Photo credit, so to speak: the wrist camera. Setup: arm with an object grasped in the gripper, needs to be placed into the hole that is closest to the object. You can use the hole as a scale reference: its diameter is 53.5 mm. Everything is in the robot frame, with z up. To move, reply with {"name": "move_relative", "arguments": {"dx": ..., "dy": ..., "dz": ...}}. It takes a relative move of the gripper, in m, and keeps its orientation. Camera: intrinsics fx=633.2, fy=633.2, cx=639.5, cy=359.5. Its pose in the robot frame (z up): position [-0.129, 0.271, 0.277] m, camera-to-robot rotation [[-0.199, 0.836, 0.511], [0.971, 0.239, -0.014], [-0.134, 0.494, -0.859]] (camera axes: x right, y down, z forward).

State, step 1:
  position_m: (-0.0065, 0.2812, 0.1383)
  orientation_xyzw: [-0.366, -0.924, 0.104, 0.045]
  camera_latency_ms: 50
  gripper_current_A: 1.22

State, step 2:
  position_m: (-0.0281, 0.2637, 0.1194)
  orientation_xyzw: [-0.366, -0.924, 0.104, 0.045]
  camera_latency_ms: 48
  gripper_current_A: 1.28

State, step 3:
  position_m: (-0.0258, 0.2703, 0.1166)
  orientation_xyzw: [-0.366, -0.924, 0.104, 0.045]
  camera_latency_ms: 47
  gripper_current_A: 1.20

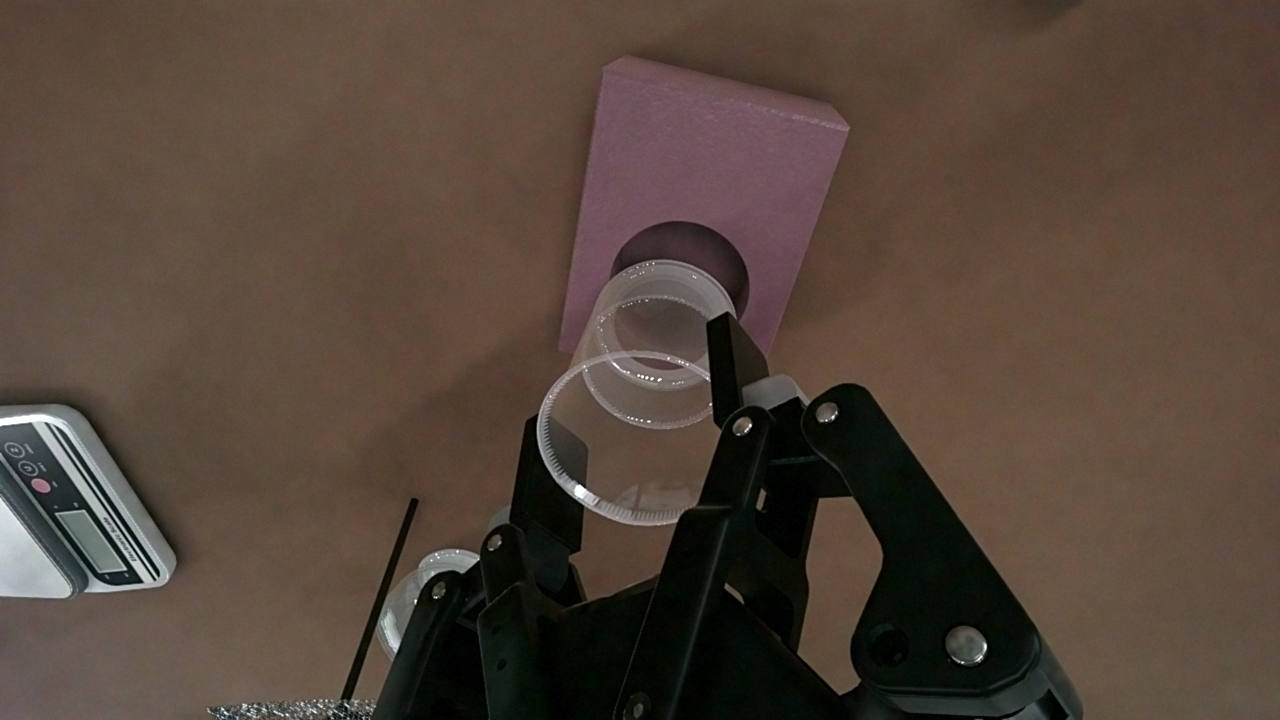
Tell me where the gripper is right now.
(-0.0258, 0.2703, 0.1166)
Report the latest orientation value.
[-0.366, -0.924, 0.104, 0.045]
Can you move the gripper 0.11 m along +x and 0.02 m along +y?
{"name": "move_relative", "arguments": {"dx": 0.1100, "dy": 0.0200, "dz": 0.0000}}
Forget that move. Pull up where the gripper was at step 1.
(-0.0065, 0.2812, 0.1383)
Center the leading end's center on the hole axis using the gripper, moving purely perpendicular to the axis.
{"name": "move_relative", "arguments": {"dx": -0.0083, "dy": 0.0020, "dz": 0.0000}}
